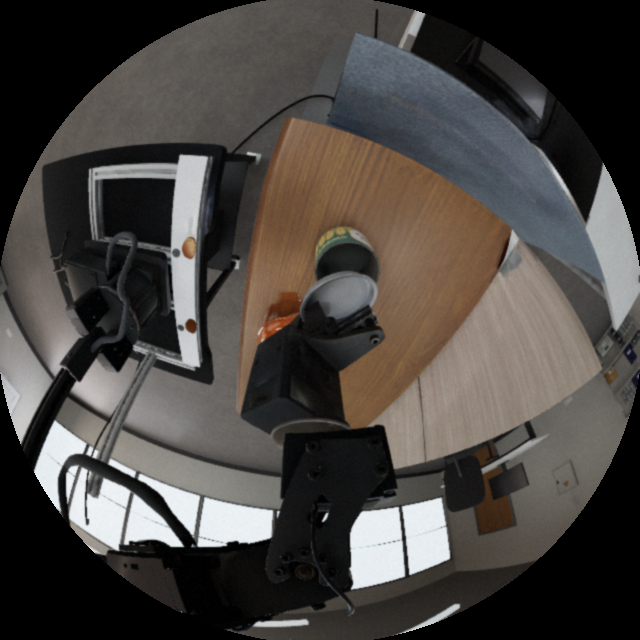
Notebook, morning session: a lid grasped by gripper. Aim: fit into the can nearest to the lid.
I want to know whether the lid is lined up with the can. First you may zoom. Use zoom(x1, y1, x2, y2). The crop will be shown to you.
zoom(260, 220, 410, 370)
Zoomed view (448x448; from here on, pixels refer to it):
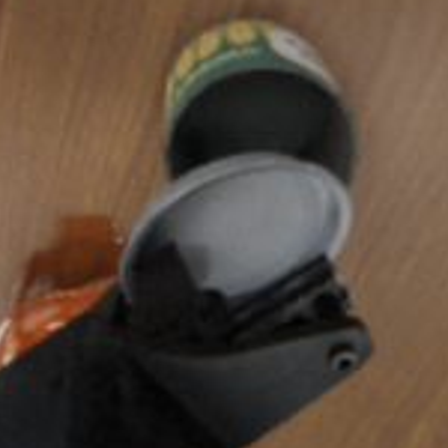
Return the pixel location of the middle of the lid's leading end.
[230, 232]
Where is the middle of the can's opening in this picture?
[262, 156]
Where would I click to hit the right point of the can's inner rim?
[354, 141]
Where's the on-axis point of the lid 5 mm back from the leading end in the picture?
[236, 245]
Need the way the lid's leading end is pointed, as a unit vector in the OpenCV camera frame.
[-0.28, -0.78, 0.55]
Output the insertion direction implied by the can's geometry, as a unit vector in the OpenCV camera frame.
[0.00, -0.62, 0.78]
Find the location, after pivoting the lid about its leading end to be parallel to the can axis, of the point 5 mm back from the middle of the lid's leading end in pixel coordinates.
[231, 242]
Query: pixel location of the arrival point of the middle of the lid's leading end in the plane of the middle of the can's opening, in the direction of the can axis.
[222, 165]
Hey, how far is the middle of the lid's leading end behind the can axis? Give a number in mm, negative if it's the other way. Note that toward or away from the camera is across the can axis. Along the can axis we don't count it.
1
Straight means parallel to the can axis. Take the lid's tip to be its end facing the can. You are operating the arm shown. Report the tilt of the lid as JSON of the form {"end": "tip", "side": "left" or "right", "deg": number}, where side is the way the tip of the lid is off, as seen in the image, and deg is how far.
{"end": "tip", "side": "left", "deg": 13}
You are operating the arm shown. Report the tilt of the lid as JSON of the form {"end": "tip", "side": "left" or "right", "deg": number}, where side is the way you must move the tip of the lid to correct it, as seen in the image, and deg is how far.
{"end": "tip", "side": "right", "deg": 13}
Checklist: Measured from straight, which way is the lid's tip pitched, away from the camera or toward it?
The tip is pitched 19° toward the camera.
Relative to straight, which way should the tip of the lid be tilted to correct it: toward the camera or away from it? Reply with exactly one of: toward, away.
away
